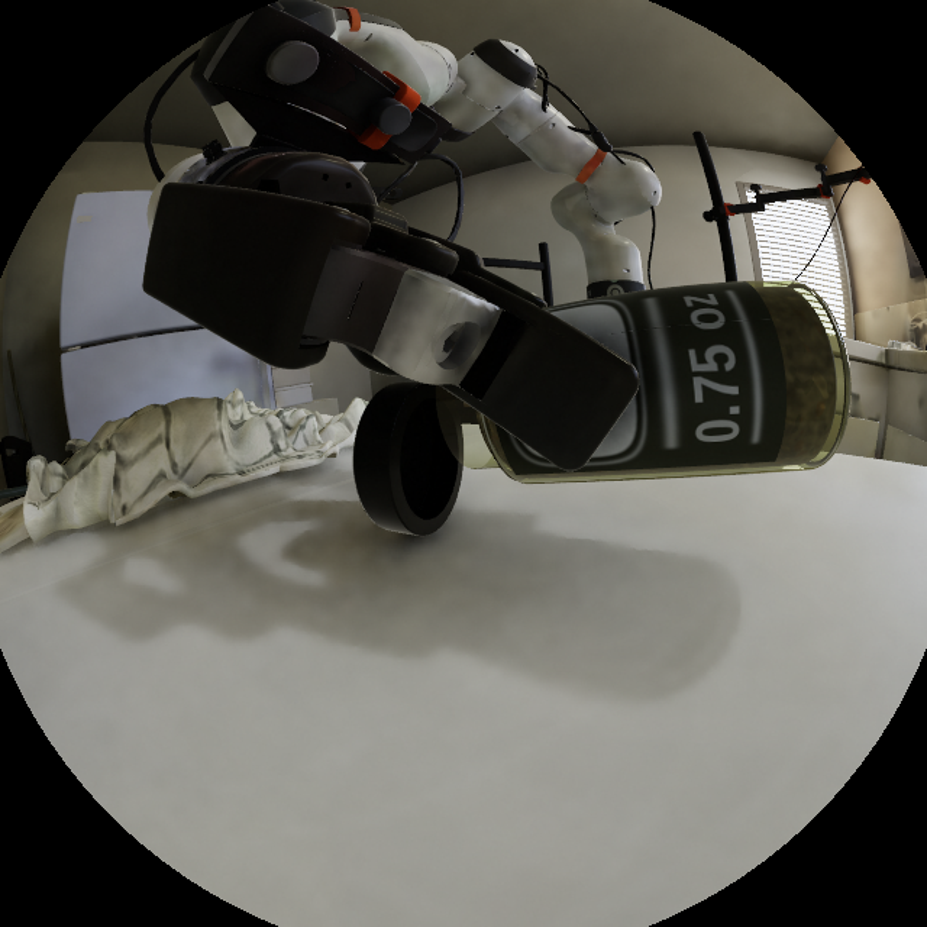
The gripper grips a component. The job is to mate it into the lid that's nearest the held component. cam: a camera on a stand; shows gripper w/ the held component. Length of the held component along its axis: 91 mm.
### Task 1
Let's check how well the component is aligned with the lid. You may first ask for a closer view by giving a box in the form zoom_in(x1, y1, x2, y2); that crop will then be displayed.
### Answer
zoom_in(210, 140, 780, 710)
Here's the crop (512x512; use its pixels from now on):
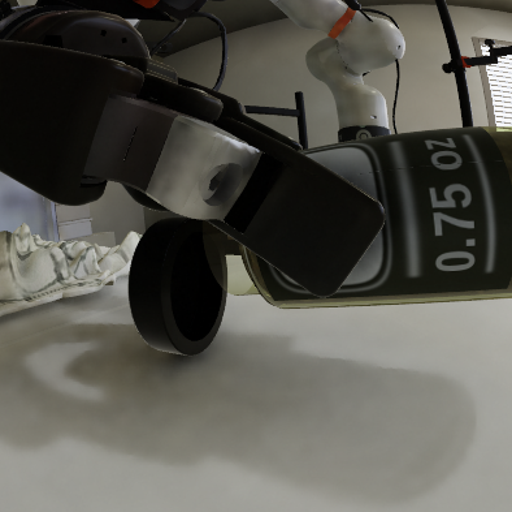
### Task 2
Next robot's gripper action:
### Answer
Swing the component's back end 7 degrees down in the image and 8 degrees farther from the camera, pivoting on its leading end. Move the component 15 mm down in the image and 2 mm closer to the camera. Then slide it straight in.
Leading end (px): (234,239)
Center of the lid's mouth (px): (200,286)
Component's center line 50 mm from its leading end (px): (402,219)
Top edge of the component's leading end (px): (230,186)
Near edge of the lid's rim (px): (170,290)
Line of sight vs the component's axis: 61 degrees
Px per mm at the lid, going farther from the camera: 1.5
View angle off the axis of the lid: 62 degrees
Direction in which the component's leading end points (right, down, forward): [-0.86, 0.05, 0.52]
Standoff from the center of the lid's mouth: 10 mm
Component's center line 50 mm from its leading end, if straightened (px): (401,243)
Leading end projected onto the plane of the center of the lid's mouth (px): (205,240)
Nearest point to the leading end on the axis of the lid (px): (231,288)
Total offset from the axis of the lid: 15 mm
